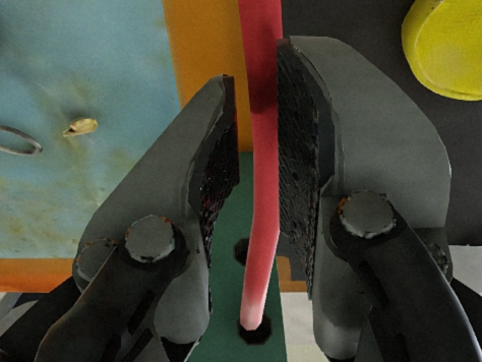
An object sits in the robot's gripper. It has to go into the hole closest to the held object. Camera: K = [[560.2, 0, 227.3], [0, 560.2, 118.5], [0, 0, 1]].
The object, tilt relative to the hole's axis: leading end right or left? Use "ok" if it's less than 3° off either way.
ok
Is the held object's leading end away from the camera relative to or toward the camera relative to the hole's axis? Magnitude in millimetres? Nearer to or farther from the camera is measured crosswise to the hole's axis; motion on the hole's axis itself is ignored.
away, 0.3 mm
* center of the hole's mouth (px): [254, 327]
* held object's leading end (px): [250, 319]
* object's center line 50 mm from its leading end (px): [250, 259]
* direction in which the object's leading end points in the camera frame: [0.03, 0.67, 0.74]
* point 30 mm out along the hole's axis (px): [253, 296]
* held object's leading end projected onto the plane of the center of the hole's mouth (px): [250, 326]
